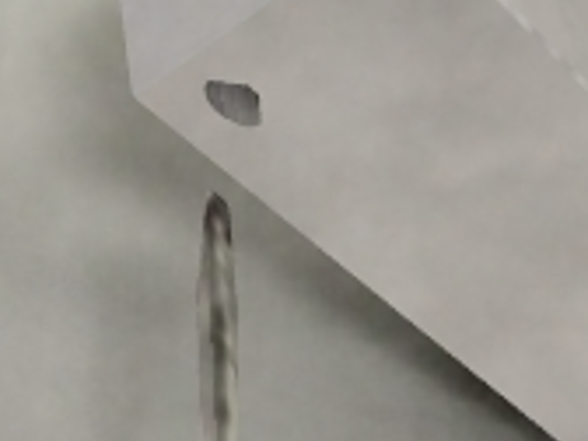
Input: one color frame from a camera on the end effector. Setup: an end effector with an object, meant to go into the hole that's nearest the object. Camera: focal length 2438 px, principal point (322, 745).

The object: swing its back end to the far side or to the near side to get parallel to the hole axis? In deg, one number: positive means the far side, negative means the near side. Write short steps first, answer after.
If it were straight, the object would be seen about 46° from end-on
It's seen about 44° from end-on
Its back end leans 46 - 44 = 2° to the near side, so its leading end points to the far side
Final answer: 2
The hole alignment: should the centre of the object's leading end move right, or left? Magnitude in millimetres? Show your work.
Leading end at (216, 197), hole at (236, 101)
Gap along the axis ≈ 9.5 mm
Pushed straight in, it lands at (206, 126)
Its miss has a component of 33.6 px left
Scale that way ≈ 10.21 px/mm
Offset = 33.6 / 10.21 = 3.3 mm
Final answer: 3.3 mm right
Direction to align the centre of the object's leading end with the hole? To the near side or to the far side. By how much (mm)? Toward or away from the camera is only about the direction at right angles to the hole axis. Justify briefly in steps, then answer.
Leading end at (216, 197), hole at (236, 101)
Gap along the axis ≈ 9.5 mm
Pushed straight in, it lands at (206, 126)
Its miss has a component of 19.8 px to the far side
Scale that way ≈ 7.54 px/mm
Offset = 19.8 / 7.54 = 2.6 mm
Final answer: 2.6 mm to the near side
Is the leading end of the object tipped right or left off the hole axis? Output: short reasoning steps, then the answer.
Leading end at (216, 197)
20 mm back along its center line: (219, 353)
If it were straight, that would be at (239, 356)
The difference has a component of 19.9 px left
At about 10.86 px/mm, that's 19.9 / 10.86 = 1.8 mm
Its back end leans asin(1.8 / 20) = 5° that way, so its leading end points right
Final answer: Right
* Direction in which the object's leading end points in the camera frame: [-0.04, -0.84, 0.54]
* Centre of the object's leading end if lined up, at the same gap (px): (247, 172)
